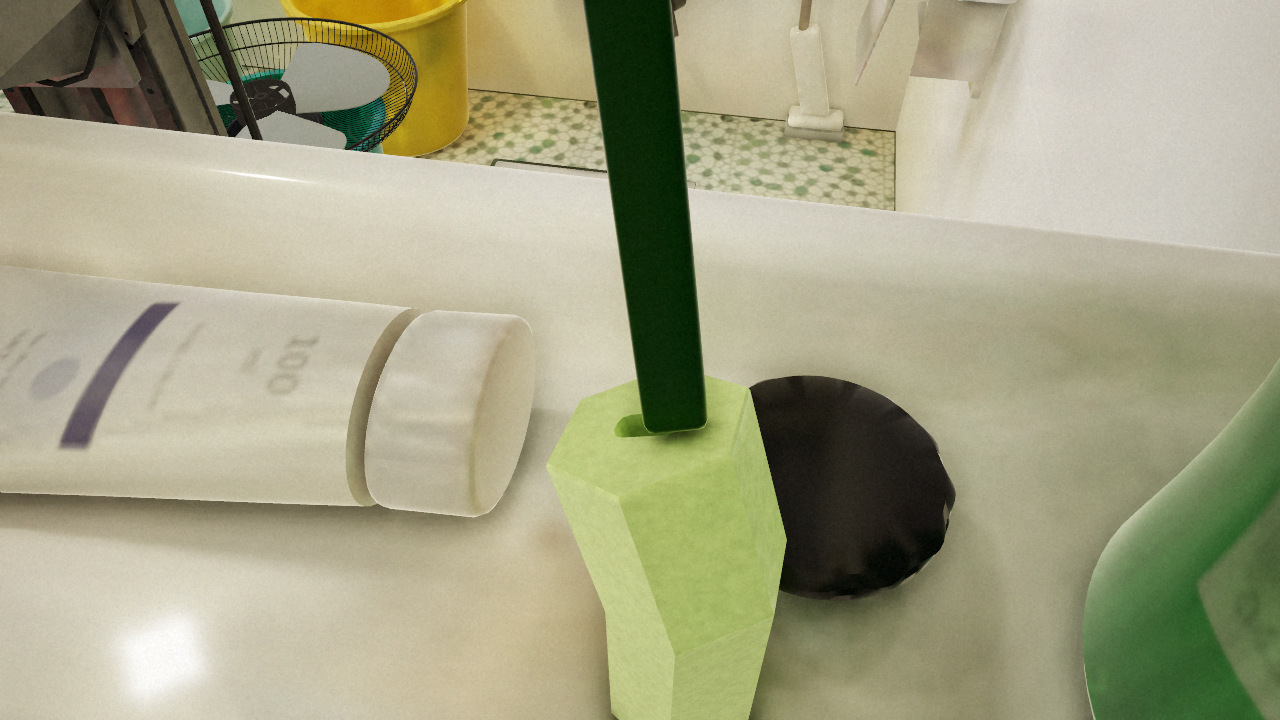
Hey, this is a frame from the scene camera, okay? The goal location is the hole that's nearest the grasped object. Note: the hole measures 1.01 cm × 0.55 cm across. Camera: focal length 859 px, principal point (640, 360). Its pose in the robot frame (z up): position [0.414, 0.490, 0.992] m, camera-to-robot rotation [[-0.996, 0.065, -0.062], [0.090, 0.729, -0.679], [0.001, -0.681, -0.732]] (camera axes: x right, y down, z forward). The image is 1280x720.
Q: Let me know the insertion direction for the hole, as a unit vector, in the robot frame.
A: [-0.24, 0.30, -0.92]
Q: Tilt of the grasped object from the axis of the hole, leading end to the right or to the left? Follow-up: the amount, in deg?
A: 8° left
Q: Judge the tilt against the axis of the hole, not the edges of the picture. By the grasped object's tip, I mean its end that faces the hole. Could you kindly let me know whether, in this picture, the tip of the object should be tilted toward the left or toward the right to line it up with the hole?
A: The tip should be tilted toward the right.
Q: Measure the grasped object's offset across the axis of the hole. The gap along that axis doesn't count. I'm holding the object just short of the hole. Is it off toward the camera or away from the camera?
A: It's off toward the camera.
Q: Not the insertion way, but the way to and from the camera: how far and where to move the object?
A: 4 mm farther from the camera
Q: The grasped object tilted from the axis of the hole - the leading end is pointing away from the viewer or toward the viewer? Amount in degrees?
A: 5° away
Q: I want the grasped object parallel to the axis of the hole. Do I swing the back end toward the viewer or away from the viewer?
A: Away
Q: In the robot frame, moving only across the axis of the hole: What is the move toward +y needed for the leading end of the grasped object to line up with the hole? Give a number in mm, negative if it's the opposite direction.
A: -3
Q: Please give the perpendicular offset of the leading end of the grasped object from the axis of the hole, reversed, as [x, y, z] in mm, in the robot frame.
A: [3.8, -3.1, -2.0]
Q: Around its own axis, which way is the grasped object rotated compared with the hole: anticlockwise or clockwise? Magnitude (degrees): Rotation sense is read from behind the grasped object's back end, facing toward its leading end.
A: 15° anticlockwise
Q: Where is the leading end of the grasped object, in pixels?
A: (676, 426)
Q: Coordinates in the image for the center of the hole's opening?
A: (648, 424)
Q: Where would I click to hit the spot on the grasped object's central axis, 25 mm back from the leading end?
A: (657, 266)
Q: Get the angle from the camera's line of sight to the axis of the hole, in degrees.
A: 57
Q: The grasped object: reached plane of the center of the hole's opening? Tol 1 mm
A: Yes
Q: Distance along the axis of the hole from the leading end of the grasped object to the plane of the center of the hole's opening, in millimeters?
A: 1 mm
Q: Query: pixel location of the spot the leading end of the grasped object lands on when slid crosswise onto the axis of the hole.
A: (646, 419)
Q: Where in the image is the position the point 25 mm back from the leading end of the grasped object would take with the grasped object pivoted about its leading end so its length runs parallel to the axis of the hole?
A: (627, 266)
